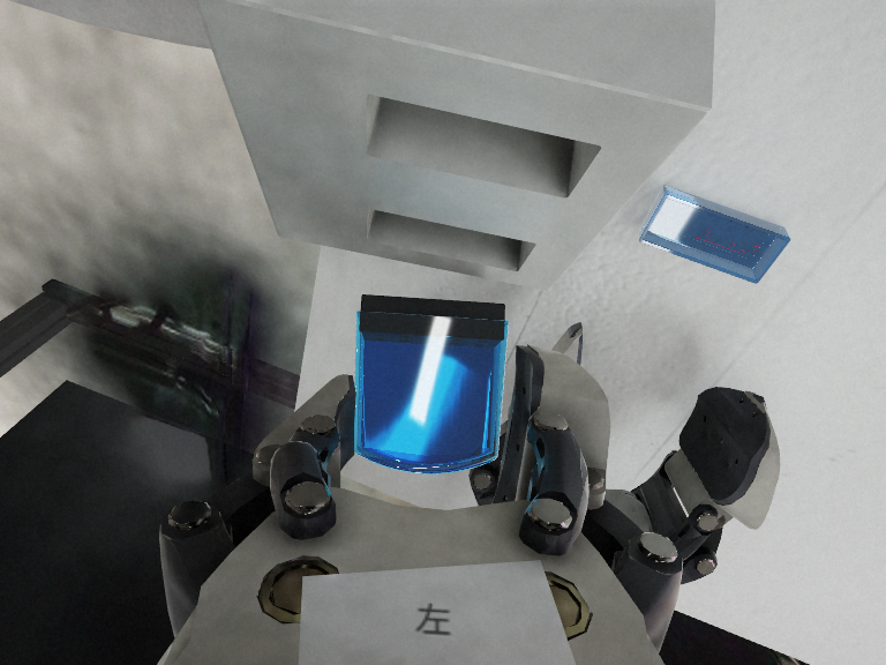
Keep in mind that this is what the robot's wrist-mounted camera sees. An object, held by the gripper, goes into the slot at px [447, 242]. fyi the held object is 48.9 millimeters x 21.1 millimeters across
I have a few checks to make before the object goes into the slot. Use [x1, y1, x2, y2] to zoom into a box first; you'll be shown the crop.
[200, 150, 650, 600]
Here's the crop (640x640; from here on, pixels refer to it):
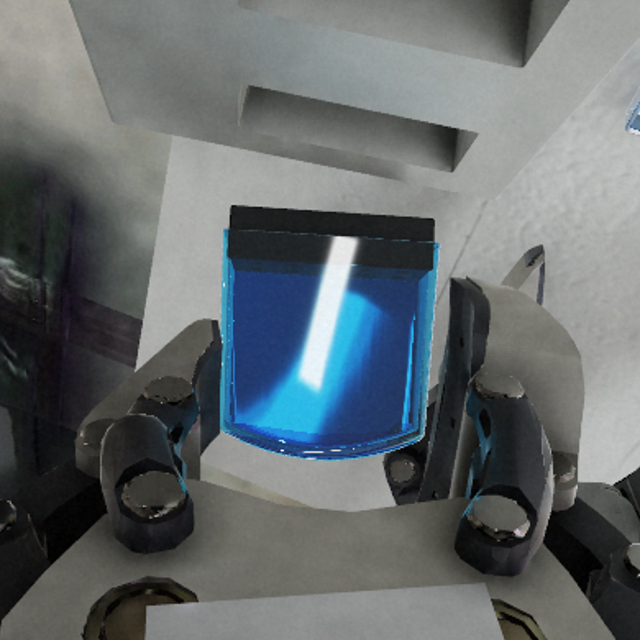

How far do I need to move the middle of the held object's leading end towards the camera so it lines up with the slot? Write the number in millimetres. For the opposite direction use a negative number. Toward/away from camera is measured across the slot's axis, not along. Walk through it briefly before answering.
Leading end at [331, 218], slot at [353, 131]
Gap along the axis ≈ 13.2 mm
Pushed straight in, it lands at [340, 167]
Its miss has a component of 38.0 px further from the camera
Scale that way ≈ 1.78 px/mm
Offset = 38.0 / 1.78 = 21.3 mm
Answer: 21.3

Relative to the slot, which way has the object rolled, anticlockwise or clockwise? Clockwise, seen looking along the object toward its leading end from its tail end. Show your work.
Across its leading end, its midline runs from [232, 211] to [428, 224]
Matched to the slot, that would run from [232, 211] to [427, 225]
So it's rolled about 2° anticlockwise
Answer: Anticlockwise

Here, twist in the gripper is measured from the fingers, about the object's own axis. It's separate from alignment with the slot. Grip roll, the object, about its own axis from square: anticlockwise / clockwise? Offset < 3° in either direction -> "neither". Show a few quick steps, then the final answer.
Across its leading end, its midline runs from [232, 211] to [428, 224]
Square in the fingers, that would run from [233, 212] to [428, 224]
So it's rolled about 2° clockwise
Answer: neither

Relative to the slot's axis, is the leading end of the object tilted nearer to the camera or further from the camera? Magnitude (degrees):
Nearer, 5°

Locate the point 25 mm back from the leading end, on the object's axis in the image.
[325, 323]

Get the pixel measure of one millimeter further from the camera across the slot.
2.0

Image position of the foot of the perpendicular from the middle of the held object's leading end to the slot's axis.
[343, 187]

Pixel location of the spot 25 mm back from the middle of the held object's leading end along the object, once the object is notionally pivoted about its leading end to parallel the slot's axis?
[313, 320]
